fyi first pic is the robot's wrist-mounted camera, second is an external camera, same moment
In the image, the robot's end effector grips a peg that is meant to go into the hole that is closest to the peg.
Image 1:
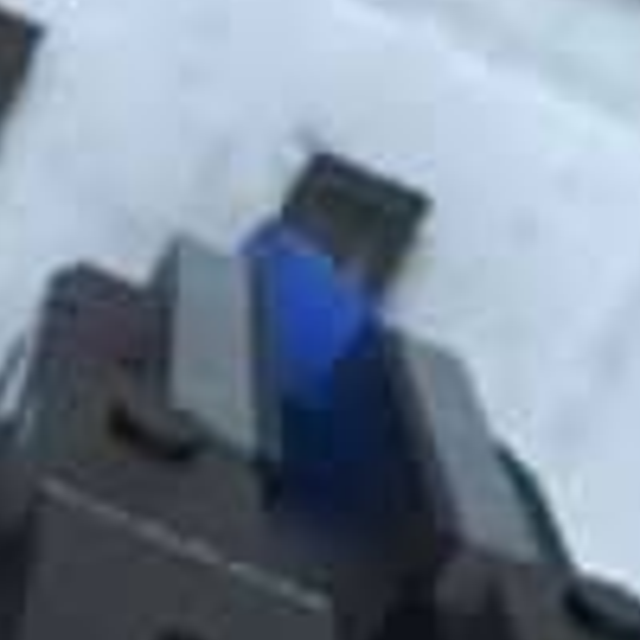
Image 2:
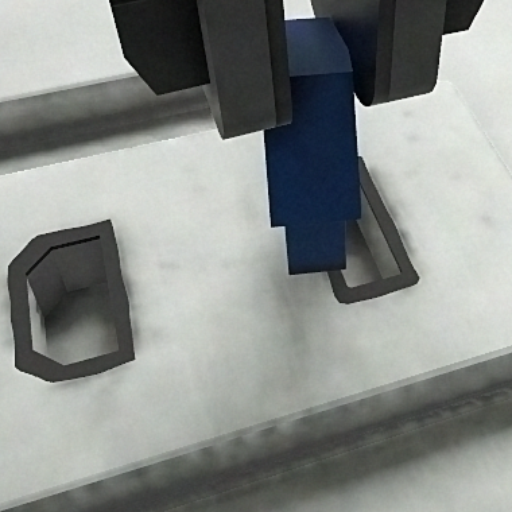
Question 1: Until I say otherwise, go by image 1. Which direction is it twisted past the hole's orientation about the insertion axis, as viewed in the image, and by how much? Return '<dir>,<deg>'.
clockwise,12
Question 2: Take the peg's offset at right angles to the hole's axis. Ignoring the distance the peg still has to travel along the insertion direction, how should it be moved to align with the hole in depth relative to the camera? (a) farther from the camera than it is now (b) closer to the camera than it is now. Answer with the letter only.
a
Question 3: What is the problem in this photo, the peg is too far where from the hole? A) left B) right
A
